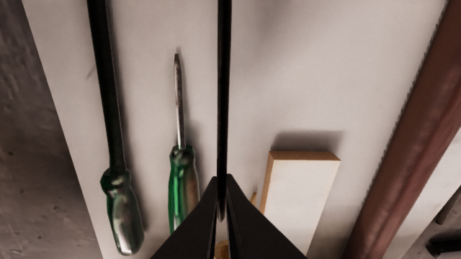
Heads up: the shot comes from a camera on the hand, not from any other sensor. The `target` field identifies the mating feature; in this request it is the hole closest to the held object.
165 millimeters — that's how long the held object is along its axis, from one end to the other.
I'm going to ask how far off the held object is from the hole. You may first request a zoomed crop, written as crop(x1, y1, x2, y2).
crop(170, 159, 270, 259)
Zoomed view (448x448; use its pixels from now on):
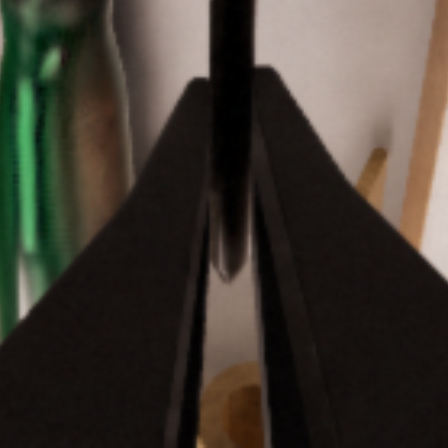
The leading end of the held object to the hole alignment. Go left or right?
right
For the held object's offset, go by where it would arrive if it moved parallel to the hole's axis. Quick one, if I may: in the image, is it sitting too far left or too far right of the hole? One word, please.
left
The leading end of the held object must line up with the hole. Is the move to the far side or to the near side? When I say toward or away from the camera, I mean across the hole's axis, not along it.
near side
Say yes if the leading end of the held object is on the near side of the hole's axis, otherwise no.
no
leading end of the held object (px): (228, 279)
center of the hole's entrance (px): (251, 415)
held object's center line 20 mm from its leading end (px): (230, 172)
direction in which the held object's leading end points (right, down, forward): [-0.03, 0.96, 0.29]
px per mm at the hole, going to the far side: 6.6
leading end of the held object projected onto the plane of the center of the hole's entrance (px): (226, 372)
